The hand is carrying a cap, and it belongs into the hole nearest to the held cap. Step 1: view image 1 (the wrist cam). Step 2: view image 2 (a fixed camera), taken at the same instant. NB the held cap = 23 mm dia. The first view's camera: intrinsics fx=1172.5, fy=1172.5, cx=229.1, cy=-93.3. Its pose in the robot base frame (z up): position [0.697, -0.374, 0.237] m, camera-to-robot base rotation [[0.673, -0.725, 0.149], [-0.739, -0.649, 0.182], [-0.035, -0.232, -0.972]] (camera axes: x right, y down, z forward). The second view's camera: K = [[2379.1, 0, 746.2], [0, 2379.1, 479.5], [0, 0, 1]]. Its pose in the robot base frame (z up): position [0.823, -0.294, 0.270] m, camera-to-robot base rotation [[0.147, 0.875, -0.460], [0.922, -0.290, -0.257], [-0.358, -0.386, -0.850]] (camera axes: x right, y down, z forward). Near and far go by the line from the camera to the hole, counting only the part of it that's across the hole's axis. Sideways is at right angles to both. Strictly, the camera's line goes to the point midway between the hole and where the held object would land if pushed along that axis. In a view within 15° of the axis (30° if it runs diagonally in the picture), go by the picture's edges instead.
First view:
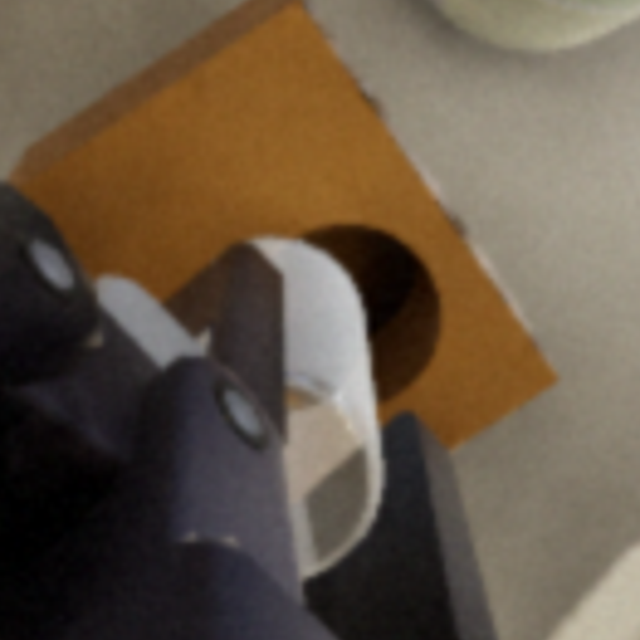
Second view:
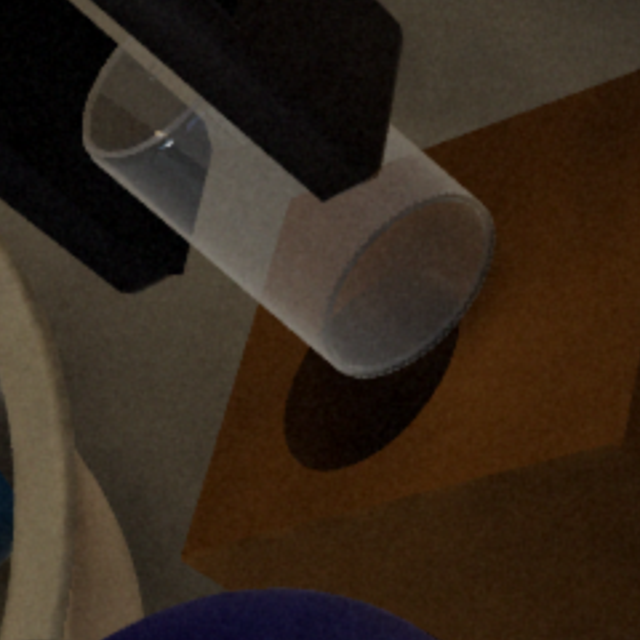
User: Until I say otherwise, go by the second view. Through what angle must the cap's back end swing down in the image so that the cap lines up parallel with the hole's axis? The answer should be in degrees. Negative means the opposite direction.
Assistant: 2
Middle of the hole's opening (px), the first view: (345, 317)
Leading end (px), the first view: (273, 326)
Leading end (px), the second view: (407, 284)
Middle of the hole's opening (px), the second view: (370, 368)
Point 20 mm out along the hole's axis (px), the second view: (233, 264)
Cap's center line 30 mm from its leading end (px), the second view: (208, 112)
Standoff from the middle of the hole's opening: 2.2 mm
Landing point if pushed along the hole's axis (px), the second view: (422, 296)
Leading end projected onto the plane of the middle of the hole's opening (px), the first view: (273, 318)
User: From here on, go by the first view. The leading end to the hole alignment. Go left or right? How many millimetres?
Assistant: Right, 9.3 mm
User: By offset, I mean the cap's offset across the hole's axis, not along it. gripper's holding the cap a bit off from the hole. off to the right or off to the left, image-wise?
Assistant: to the left
